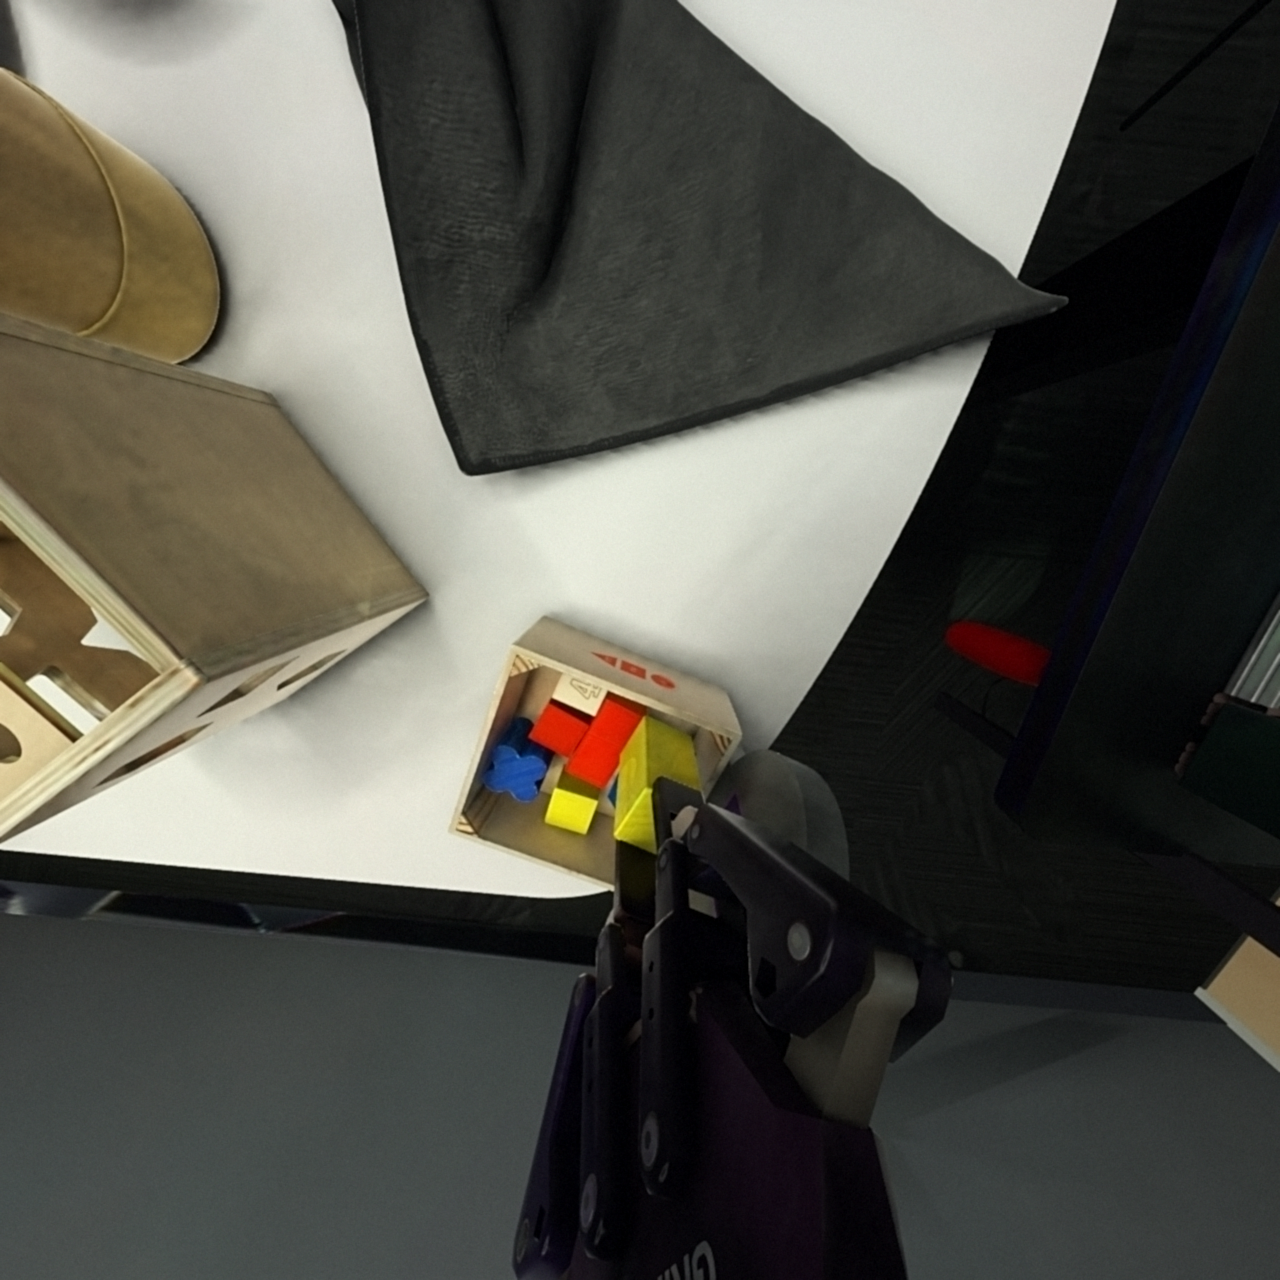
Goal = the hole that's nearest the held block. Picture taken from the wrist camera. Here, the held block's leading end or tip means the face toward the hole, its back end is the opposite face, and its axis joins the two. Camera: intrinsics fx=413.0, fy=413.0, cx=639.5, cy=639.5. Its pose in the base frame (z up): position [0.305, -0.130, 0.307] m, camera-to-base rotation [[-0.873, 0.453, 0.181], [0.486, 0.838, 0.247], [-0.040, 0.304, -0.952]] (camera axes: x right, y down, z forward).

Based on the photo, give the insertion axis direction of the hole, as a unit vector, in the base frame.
[-0.58, 0.81, 0.00]

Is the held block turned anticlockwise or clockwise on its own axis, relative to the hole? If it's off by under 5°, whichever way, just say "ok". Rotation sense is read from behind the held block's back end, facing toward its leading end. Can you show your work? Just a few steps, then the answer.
Across its leading end, its midline runs from (668, 813) to (699, 770)
Matched to the hole, that would run from (668, 813) to (699, 770)
So it's rolled about 0°
Answer: ok

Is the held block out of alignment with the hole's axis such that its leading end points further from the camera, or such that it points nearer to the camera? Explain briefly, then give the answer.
If it were straight, the held block would be seen about 71° from end-on
It's seen about 67° from end-on
Its back end leans 71 - 67 = 4° nearer to the camera, so its leading end points further from the camera
Answer: Further

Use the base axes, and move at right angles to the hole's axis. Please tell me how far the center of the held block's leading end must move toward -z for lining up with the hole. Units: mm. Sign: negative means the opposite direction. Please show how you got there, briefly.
Move toward the bottom of the picture ≈ 21.2 mm, along [0.65, 0.47, 0.60]
Move further from the camera ≈ 1.5 mm, along [0.49, 0.35, -0.80]
z: 21.2 × 0.6 + 1.5 × -0.8 = 11.5 mm
Answer: -11.5

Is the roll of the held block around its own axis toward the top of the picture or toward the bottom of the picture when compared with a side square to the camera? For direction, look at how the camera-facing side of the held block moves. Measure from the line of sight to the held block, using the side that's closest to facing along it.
Down

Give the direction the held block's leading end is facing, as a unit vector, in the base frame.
[-0.53, 0.85, -0.04]

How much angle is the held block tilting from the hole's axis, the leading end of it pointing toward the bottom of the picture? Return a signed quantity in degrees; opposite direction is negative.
1

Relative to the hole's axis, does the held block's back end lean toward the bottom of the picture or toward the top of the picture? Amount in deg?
1° up

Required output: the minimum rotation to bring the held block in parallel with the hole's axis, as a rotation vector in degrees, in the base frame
[2, 1, 3]
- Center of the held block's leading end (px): (683, 792)
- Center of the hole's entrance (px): (729, 862)
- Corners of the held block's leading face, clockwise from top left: (692, 736), (708, 816), (672, 863), (665, 775)
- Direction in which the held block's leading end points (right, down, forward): [0.88, 0.45, 0.16]
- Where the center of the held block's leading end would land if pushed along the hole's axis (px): (743, 818)
